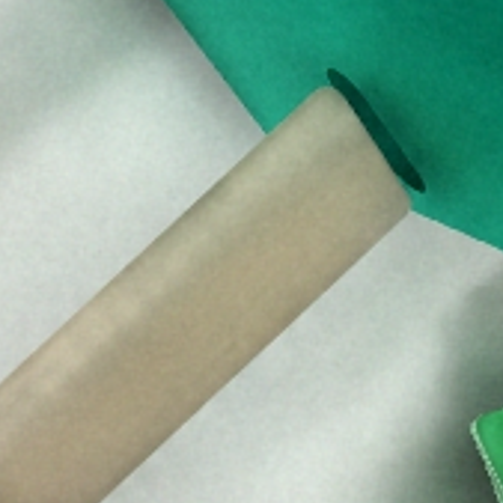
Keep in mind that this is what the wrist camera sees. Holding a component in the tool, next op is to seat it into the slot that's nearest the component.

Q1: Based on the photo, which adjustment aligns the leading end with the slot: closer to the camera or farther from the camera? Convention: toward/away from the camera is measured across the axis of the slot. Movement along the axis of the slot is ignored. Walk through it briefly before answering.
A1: Leading end at (371, 144), slot at (376, 132)
Gap along the axis ≈ 2.1 mm
Pushed straight in, it lands at (390, 128)
Its miss has a component of 12.3 px closer to the camera
Scale that way ≈ 3.27 px/mm
Offset = 12.3 / 3.27 = 3.8 mm
So: Farther
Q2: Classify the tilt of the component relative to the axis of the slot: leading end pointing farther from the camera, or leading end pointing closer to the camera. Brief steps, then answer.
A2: If it were straight, the component would be seen about 75° from end-on
It's seen about 69° from end-on
Its tail end leans 75 - 69 = 6° closer to the camera, so its leading end points farther from the camera
So: Farther
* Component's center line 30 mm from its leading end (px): (112, 390)
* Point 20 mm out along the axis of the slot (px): (208, 286)
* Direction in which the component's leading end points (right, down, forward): [0.73, -0.68, 0.12]
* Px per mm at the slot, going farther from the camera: 3.1
